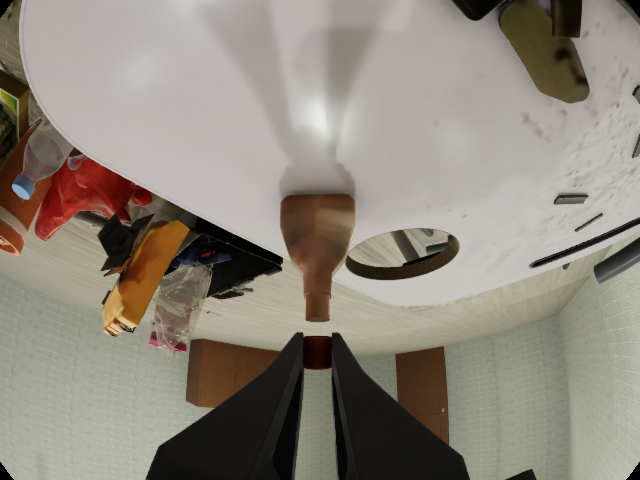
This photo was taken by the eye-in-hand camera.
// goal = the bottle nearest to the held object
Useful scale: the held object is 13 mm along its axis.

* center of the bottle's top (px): (317, 319)
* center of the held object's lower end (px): (317, 336)
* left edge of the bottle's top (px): (305, 319)
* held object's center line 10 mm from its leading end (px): (317, 360)
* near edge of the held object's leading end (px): (317, 337)
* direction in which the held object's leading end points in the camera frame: [0.00, -0.95, 0.31]
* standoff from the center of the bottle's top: 4.9 mm
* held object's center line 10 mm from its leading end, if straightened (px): (317, 360)
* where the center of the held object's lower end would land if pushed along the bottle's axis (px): (317, 324)
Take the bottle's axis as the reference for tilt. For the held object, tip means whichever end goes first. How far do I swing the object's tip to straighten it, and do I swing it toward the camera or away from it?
11.6°, away from the camera
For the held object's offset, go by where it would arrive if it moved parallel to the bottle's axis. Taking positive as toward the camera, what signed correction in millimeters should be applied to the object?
+9.8 mm
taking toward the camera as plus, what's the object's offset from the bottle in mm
-9.8 mm
